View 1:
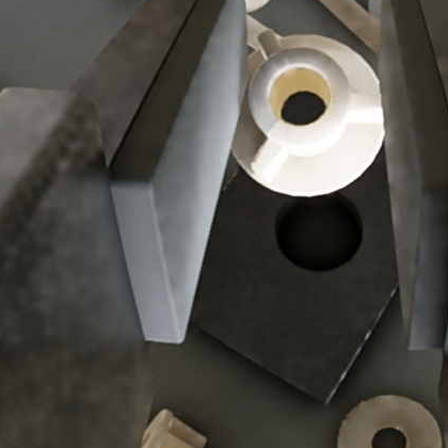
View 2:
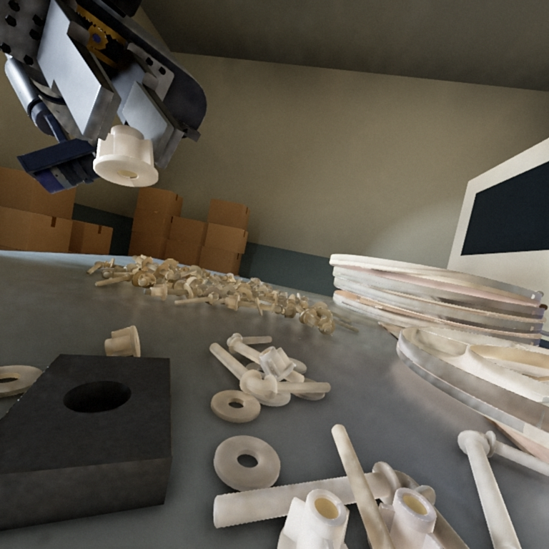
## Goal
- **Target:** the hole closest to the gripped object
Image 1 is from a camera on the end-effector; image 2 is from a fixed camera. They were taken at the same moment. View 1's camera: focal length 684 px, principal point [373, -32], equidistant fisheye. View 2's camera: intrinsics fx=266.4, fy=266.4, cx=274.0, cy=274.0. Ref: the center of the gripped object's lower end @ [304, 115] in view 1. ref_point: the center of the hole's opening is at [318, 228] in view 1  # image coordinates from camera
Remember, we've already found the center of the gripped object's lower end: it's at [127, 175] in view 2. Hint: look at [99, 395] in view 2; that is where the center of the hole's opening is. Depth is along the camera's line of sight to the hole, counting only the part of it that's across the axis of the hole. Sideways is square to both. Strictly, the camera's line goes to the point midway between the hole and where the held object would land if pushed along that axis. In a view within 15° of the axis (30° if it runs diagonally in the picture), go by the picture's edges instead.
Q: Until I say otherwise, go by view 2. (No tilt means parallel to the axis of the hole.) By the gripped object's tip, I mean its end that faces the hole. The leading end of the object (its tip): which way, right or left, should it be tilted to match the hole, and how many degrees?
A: Left, 7°
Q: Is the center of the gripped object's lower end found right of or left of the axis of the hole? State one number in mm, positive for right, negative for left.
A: -3.1
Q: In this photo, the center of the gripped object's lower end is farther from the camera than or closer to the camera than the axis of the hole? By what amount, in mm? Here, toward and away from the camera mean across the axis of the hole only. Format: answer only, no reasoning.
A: Farther, 6.9 mm
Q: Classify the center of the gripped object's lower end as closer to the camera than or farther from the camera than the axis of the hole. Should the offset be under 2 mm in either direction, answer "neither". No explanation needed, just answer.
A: Farther
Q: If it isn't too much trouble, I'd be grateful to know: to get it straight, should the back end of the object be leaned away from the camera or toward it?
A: Toward
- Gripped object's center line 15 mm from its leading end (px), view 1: [300, 100]
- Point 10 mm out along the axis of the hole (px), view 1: [317, 219]
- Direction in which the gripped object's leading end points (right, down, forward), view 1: [-0.07, 0.34, 0.94]
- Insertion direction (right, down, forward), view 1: [-0.05, 0.60, 0.80]
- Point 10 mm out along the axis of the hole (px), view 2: [103, 373]
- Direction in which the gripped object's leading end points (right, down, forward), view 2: [0.04, 0.99, -0.10]
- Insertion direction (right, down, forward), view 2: [-0.20, 0.98, 0.06]
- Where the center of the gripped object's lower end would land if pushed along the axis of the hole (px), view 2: [92, 387]
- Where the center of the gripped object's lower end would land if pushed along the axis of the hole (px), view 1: [318, 254]
